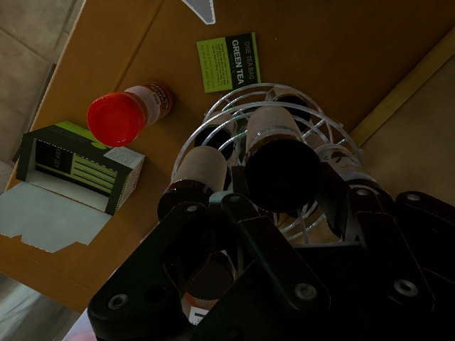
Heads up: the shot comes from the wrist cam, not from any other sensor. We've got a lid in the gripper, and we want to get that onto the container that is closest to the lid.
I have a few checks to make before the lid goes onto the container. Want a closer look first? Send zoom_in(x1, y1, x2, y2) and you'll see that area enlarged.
zoom_in(190, 90, 350, 250)
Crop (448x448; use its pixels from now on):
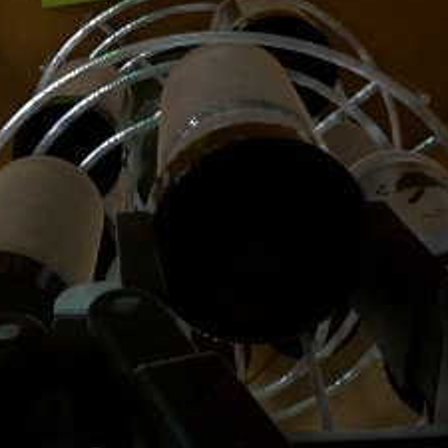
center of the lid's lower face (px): x=249, y=224
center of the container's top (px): x=244, y=186
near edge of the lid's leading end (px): x=227, y=125
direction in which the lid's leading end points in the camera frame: [-0.02, -0.36, 0.93]
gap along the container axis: 28.3 mm
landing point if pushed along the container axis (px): x=239, y=177

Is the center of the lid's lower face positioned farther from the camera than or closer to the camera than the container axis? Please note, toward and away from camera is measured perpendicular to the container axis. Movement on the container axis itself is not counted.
closer

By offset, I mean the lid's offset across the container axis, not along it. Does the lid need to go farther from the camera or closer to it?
Farther from the camera, by 2.6 mm.

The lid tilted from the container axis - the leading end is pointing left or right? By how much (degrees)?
6° left

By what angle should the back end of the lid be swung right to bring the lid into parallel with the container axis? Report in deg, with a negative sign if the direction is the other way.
-6
